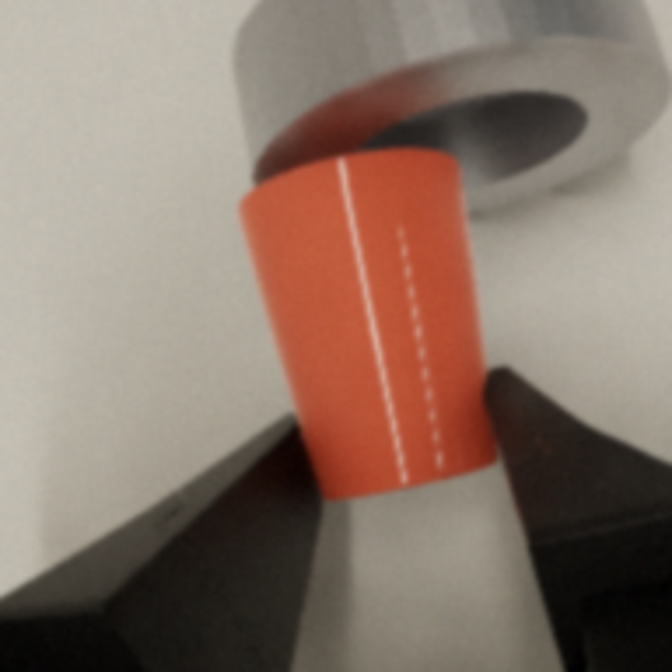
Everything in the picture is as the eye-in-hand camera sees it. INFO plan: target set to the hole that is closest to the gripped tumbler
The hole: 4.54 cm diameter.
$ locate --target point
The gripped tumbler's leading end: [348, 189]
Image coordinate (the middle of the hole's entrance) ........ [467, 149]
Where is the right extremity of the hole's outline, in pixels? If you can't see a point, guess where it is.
[587, 122]
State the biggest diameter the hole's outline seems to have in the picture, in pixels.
249
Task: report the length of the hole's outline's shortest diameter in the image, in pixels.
89
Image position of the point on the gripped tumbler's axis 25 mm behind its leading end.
[377, 324]
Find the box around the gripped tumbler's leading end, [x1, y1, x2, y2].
[236, 147, 458, 224]
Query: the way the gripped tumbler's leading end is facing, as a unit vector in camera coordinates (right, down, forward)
[-0.21, -0.96, 0.15]
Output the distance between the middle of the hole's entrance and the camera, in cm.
16.9 cm
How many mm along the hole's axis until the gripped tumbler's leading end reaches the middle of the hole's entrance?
3 mm
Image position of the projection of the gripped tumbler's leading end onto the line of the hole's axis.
[471, 163]
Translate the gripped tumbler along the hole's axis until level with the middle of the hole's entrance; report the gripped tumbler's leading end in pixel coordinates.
[345, 175]
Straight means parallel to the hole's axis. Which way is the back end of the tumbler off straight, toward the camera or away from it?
Away from the camera, by 4°.
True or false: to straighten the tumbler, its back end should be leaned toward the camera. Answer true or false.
true
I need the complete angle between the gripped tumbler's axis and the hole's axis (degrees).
4
